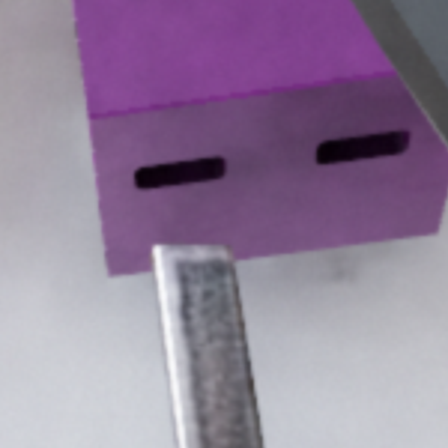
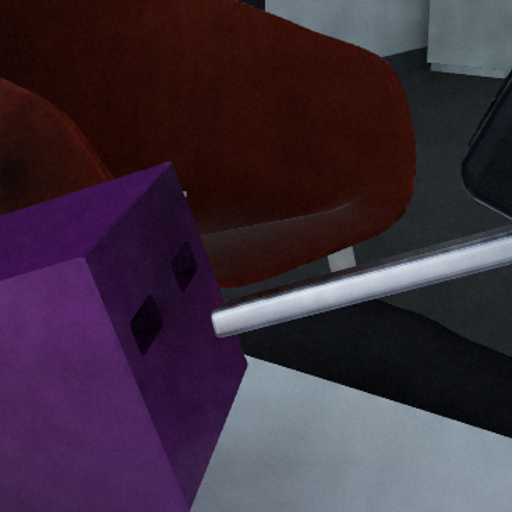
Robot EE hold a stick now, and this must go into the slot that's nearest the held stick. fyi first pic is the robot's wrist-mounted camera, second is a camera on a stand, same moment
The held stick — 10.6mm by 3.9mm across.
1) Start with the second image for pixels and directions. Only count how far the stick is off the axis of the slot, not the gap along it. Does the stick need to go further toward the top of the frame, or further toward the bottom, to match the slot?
Further toward the top
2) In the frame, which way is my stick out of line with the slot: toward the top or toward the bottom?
bottom
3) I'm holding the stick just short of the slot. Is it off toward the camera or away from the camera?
It's off away from the camera.
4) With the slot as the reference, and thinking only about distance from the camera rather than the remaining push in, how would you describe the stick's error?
Further from the camera than the target
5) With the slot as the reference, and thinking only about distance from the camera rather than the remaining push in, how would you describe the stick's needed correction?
Closer to the camera
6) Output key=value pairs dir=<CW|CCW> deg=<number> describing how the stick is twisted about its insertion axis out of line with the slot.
dir=CW deg=13
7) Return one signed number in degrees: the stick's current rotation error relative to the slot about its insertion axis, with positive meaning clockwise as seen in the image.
13
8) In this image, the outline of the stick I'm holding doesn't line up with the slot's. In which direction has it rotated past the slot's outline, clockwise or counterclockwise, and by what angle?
Clockwise, 13°.
